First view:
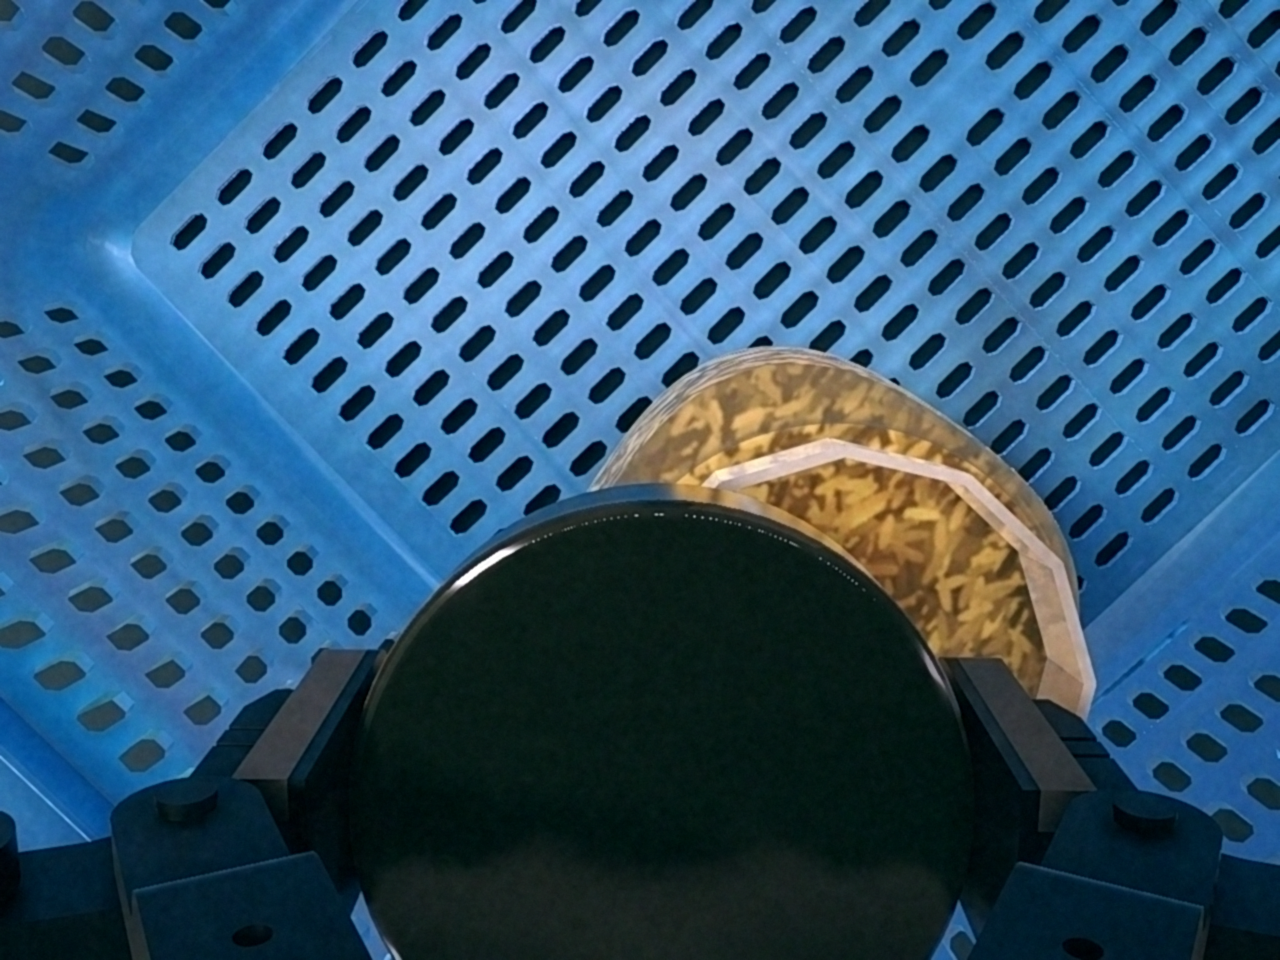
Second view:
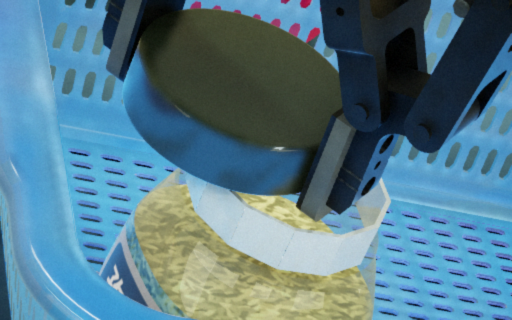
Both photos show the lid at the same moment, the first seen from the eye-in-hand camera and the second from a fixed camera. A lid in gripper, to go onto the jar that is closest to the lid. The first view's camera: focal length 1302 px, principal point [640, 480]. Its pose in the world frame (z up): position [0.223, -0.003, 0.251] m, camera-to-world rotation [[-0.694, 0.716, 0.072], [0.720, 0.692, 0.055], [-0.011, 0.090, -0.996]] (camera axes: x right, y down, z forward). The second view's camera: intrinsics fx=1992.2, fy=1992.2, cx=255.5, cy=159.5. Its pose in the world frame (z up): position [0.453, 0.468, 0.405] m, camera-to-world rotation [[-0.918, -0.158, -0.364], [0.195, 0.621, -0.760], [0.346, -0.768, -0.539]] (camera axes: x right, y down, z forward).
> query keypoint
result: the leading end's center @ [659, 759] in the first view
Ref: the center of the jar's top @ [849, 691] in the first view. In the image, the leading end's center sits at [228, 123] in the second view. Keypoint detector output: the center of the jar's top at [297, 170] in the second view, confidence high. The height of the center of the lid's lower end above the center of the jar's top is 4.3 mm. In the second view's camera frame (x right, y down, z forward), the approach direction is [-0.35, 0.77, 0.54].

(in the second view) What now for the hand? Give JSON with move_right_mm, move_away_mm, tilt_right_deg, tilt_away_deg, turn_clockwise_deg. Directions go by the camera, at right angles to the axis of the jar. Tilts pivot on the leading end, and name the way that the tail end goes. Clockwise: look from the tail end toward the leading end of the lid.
{"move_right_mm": 23.3, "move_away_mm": -1.3, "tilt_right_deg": 0, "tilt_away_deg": 1, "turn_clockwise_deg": 0}
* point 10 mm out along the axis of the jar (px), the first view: [862, 713]
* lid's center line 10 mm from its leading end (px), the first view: [660, 789]
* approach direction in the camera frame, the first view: [0.01, -0.09, 1.00]
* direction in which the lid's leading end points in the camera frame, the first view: [0.01, -0.11, 0.99]
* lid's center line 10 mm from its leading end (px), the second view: [240, 96]
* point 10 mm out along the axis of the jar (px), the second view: [309, 143]
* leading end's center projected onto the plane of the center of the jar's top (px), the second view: [223, 135]
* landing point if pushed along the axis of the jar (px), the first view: [659, 748]
